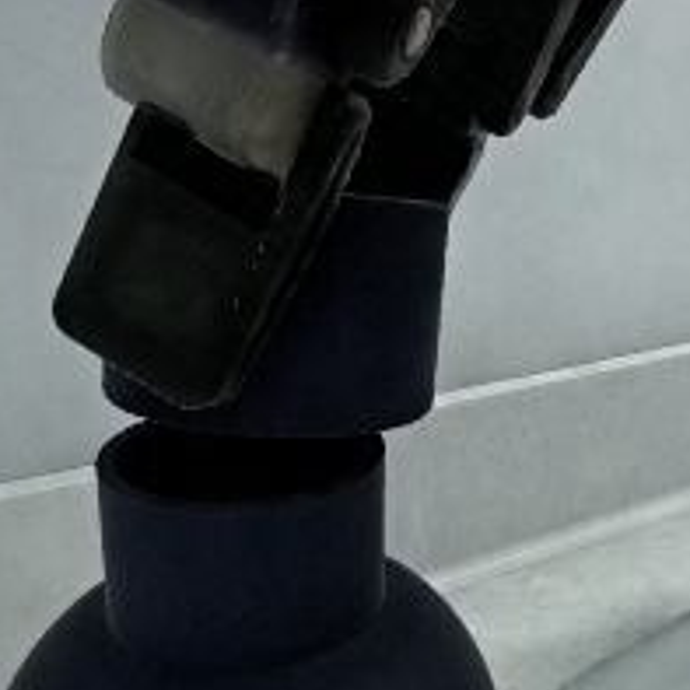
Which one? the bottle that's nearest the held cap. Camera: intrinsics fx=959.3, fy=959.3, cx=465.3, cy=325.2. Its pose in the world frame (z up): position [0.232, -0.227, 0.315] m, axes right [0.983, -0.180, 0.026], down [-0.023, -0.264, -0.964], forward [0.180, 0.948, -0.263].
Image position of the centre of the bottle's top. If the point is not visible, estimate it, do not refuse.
(244, 447)
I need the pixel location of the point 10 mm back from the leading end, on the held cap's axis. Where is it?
(277, 323)
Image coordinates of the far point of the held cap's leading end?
(268, 367)
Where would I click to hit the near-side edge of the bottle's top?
(244, 510)
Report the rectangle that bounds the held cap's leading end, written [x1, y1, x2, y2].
[102, 366, 432, 440]
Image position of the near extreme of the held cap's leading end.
(279, 440)
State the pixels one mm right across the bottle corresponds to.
7.9
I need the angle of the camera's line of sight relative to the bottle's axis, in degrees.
68°
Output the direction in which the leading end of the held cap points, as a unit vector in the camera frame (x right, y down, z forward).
[-0.09, 0.99, 0.13]
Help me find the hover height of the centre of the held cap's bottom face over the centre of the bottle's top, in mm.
5.7 mm
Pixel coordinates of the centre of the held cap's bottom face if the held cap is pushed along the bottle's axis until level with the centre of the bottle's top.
(274, 438)
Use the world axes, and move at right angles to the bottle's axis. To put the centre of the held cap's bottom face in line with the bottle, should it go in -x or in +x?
-x
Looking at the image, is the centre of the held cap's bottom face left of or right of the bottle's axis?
Right
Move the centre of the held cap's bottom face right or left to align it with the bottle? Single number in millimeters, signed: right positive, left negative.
-3.9
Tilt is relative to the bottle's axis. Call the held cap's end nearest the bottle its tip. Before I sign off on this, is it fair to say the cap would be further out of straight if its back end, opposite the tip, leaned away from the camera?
Yes
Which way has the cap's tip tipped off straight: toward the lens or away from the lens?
Toward the lens, by 7°.
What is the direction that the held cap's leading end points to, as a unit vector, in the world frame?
[-0.09, -0.12, -0.99]
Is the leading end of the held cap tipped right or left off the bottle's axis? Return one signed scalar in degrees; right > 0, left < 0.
-5
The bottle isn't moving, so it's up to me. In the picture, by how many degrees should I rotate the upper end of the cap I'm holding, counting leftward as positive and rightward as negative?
5°
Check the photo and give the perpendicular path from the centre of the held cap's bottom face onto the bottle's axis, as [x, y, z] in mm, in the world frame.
[-3.8, -2.8, 0.0]
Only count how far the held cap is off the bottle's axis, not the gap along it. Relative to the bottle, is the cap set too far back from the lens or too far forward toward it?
Too far back from the lens, 2.7 mm.
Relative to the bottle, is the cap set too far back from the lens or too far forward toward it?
Too far back from the lens, 2.7 mm.
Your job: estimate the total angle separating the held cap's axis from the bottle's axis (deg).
8°
